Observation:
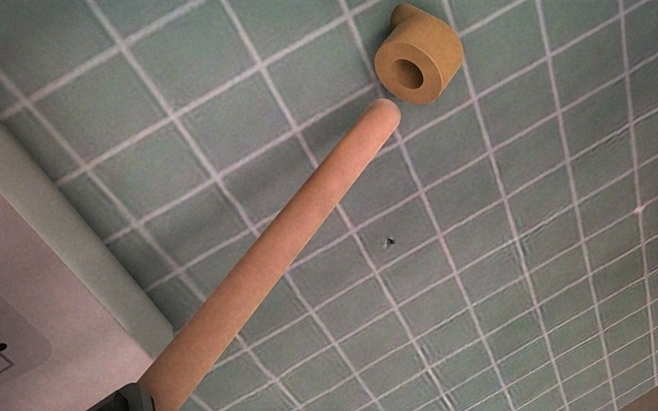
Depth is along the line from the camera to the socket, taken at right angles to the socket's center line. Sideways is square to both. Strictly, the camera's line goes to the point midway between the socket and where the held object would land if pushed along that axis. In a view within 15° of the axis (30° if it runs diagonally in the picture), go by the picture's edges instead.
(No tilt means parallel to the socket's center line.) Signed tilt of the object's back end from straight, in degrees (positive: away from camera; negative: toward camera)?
-5°
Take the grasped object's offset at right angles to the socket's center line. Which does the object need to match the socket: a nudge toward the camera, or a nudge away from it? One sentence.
It needs a nudge toward the camera.
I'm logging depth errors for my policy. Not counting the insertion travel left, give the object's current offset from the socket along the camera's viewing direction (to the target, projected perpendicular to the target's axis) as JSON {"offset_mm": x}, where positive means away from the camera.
{"offset_mm": 7.9}
